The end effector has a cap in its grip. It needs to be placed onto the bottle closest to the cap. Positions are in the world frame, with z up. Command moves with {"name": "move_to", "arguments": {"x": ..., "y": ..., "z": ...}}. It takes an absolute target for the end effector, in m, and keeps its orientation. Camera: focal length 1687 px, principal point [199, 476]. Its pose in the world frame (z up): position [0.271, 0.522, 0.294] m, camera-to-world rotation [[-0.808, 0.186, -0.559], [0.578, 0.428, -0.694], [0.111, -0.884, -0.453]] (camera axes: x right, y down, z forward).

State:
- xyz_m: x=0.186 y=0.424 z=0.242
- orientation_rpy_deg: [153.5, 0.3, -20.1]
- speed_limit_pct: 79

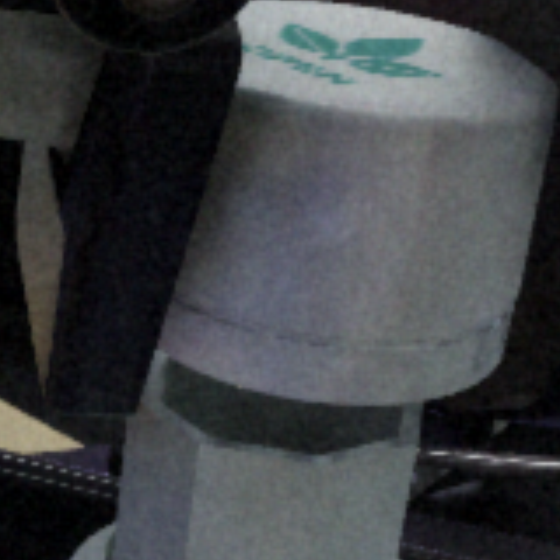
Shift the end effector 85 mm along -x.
{"name": "move_to", "arguments": {"x": 0.101, "y": 0.424, "z": 0.242}}
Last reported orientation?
[153.5, 0.3, -20.1]
